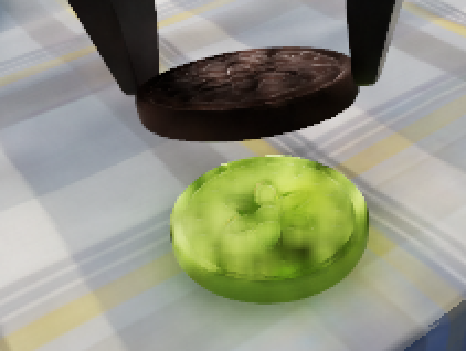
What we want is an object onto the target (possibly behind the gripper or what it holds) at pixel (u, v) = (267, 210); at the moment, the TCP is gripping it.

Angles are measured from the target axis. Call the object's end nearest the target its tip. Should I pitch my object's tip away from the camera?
Yes.
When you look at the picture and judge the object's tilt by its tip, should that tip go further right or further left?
The tip should go further left.
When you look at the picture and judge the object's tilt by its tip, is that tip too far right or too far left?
The tip is too far right.
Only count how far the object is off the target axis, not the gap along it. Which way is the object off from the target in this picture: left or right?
left
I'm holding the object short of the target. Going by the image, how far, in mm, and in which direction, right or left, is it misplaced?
3.1 mm, left
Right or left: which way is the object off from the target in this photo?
It's off to the left.
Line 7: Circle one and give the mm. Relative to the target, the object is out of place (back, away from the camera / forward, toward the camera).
Back, away from the camera, 2.2 mm
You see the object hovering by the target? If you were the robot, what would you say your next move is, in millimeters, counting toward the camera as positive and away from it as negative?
+2.2 mm
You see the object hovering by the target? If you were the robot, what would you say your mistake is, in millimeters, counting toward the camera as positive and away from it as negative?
-2.2 mm
